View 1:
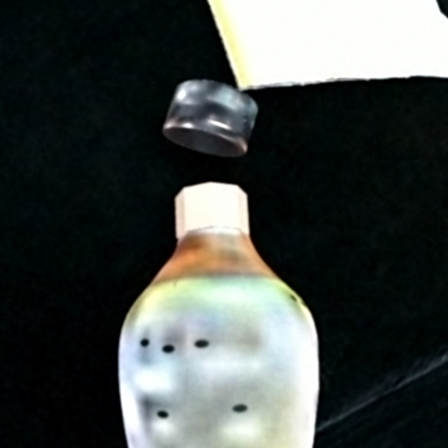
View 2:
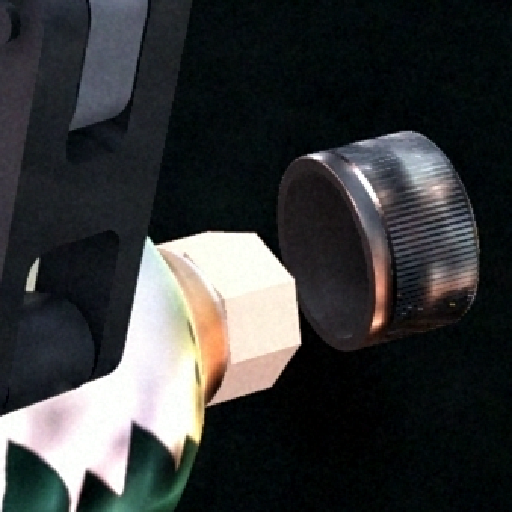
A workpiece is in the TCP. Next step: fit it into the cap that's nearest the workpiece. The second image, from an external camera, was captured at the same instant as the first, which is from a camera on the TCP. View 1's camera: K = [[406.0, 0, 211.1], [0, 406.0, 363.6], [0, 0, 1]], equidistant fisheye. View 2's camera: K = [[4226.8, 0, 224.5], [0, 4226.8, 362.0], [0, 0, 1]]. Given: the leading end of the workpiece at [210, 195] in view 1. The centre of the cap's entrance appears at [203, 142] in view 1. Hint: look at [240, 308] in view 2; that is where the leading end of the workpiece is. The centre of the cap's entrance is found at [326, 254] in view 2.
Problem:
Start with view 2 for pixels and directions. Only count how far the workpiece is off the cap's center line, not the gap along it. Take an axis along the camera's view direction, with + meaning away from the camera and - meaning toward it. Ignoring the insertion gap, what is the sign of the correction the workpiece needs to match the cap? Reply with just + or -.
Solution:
+

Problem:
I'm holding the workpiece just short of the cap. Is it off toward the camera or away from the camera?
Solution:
It's off toward the camera.

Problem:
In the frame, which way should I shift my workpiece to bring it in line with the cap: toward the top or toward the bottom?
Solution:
top

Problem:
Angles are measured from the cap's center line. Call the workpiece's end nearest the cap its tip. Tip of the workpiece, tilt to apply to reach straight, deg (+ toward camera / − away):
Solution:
21°

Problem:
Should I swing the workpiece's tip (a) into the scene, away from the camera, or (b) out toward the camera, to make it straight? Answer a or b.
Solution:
b

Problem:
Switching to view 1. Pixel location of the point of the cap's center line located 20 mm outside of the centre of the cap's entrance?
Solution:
[189, 192]

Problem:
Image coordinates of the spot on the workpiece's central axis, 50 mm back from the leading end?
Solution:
[216, 334]

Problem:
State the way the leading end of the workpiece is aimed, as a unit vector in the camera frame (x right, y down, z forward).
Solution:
[-0.04, -1.00, -0.06]

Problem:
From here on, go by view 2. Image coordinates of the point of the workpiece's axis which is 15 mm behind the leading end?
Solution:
[171, 329]

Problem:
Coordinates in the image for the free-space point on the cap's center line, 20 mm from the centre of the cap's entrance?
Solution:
[210, 284]

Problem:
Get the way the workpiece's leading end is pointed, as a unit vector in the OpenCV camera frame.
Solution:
[0.68, -0.21, 0.71]

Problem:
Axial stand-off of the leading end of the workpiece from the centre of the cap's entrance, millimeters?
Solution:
19 mm

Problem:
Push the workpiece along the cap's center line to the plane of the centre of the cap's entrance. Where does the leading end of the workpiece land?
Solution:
[351, 278]

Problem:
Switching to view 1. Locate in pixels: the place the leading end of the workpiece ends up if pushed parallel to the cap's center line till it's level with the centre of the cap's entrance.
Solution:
[224, 147]

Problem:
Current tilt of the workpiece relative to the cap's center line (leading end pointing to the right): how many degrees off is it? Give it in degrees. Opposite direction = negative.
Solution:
-16

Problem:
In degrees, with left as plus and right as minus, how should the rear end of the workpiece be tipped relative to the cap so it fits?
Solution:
+16°

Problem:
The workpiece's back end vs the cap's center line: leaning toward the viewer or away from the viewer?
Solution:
Toward

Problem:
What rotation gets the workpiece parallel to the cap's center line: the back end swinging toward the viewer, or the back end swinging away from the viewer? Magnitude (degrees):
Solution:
Away, 14 degrees
